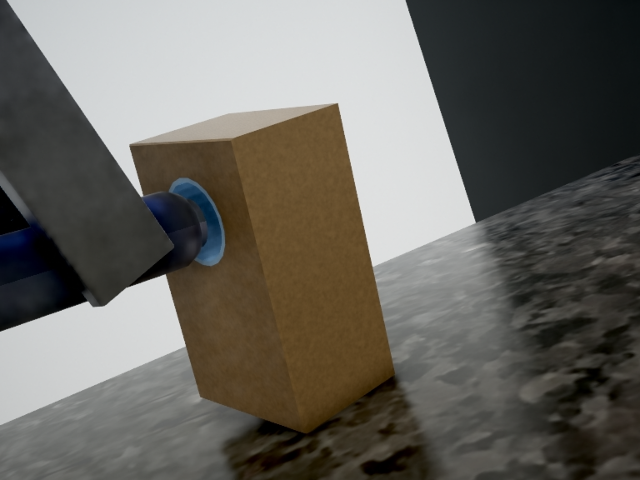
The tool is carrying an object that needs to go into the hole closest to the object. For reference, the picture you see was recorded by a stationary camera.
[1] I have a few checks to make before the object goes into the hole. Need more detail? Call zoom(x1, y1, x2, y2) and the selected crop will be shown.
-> zoom(0, 100, 370, 470)
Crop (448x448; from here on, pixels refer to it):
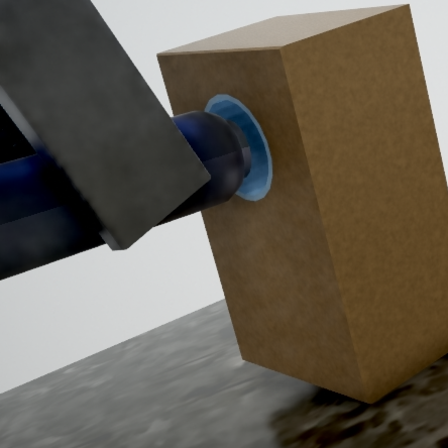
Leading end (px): [233, 149]
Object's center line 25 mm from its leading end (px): [134, 180]
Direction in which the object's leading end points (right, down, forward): [0.74, -0.27, 0.62]
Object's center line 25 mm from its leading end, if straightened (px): [137, 188]
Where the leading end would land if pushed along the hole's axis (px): [235, 148]
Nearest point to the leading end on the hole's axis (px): [234, 148]
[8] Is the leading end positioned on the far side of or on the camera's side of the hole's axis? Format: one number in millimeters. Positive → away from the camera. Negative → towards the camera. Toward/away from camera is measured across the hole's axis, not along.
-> 0.6
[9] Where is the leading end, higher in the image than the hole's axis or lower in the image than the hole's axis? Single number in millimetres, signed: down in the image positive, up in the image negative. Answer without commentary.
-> 0.0
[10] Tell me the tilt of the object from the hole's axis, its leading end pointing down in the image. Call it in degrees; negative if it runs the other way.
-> 4.1
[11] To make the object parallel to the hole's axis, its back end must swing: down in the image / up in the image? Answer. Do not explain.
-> Down
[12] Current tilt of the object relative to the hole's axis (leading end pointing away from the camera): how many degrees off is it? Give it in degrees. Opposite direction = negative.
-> -0.7
